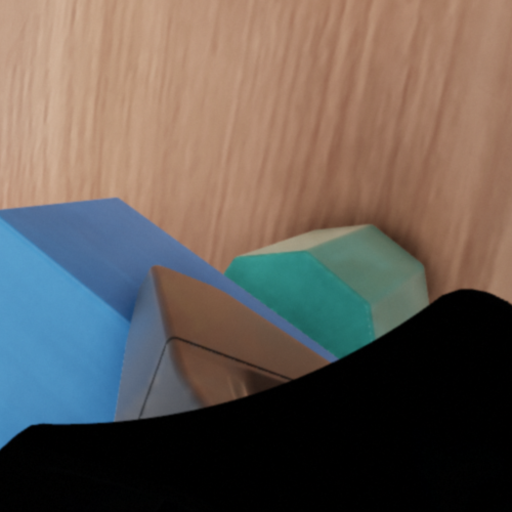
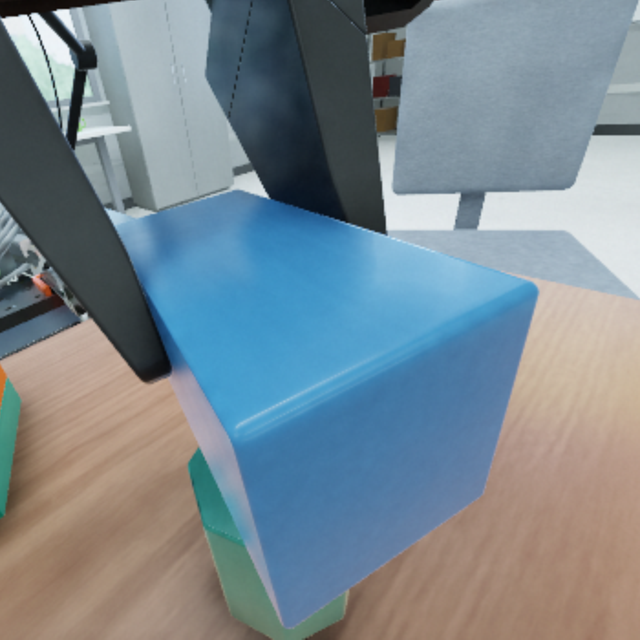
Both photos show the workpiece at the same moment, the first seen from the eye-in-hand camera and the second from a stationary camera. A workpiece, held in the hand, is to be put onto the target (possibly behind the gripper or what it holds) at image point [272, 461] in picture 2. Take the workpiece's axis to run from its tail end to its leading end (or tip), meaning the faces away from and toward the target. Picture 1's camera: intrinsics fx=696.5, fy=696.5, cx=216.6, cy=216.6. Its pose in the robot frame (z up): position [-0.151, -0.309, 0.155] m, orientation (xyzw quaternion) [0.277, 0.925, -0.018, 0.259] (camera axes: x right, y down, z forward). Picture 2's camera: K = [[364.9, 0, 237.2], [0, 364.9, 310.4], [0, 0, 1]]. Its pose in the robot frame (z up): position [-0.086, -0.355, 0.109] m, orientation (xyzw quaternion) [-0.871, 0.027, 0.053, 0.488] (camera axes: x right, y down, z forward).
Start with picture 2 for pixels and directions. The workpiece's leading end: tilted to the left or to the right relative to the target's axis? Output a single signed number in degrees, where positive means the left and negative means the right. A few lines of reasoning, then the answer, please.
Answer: Leading end at (266, 398)
20 mm back along its center line: (248, 300)
If it were straight, that would be at (256, 300)
The difference has a component of 7.9 px to the left
At about 6.77 px/mm, that's 7.9 / 6.77 = 1.2 mm
Its tail end leans asin(1.2 / 20) = 3° that way, so its leading end points to the right
Answer: -3
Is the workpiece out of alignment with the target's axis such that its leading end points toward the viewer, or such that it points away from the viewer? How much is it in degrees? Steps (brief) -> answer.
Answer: If it were straight, the workpiece would be seen about 45° from end-on
It's seen about 46° from end-on
Its tail end leans 46 - 45 = 1° away from the viewer, so its leading end points toward the viewer
Answer: toward, 1 degree
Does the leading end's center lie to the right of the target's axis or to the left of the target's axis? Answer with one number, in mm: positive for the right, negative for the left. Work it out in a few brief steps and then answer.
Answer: Leading end at (266, 398), target at (272, 461)
Gap along the axis ≈ 21.1 mm
Pushed straight on, it lands at (274, 472)
Its miss has a component of 1.1 px to the right
Scale that way ≈ 4.79 px/mm
Offset = 1.1 / 4.79 = 0.2 mm
Answer: 0.2
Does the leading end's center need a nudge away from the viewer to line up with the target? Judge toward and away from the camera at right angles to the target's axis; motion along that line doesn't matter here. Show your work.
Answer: Picture 2: leading end at (266, 398), target at (272, 461)
Picture 1: leading end at (217, 370), target at (282, 347)
Let g be the gap along the axis, d the offset away from picture 2's camera, and s the offset to the right in picture 2
s ≈ 0.2 mm
In picture 2 it looks 10.2 mm out along the axis: 0.59 g + 0.81 d = 10.2
In picture 1 it looks -2.7 mm across the axis (down is positive): 1.0 d - 0.04 s = -2.7
Solving: g = 21.0 mm, d = -2.7 mm
Answer: yes
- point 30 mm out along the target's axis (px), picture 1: (198, 403)
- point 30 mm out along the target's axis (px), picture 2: (260, 348)
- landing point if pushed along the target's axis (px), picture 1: (273, 335)
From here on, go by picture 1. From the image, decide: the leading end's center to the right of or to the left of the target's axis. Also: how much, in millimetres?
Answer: left, 1.7 mm
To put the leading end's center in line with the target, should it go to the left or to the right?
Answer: right
